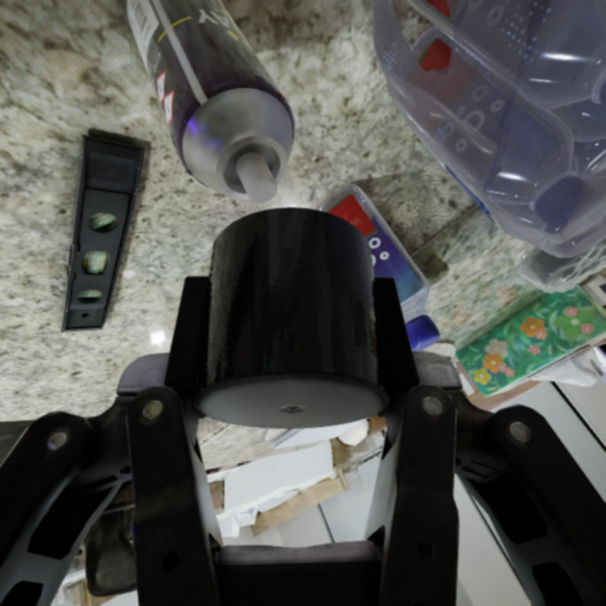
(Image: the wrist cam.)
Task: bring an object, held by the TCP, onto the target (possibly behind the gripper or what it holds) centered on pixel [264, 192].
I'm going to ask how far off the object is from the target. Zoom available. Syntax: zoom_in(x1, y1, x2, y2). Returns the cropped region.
zoom_in(140, 130, 440, 430)
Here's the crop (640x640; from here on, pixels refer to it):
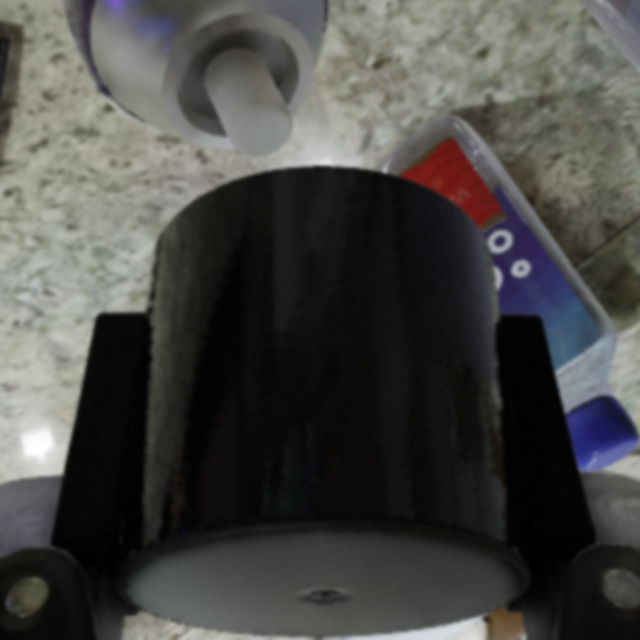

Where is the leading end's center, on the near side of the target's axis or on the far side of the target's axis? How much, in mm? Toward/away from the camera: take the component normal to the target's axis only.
near side, 4 mm

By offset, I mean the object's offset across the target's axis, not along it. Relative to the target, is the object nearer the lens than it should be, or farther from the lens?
Nearer

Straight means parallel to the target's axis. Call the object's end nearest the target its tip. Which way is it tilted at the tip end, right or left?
right

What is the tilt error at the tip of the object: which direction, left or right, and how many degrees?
Right, 21°

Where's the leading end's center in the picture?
[323, 286]

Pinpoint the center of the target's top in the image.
[264, 134]

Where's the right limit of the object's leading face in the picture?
[492, 254]

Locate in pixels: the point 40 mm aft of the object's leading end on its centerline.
[324, 537]

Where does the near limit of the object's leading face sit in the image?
[268, 169]

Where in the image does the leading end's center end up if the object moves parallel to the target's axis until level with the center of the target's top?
[243, 126]

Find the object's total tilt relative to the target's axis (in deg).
22°
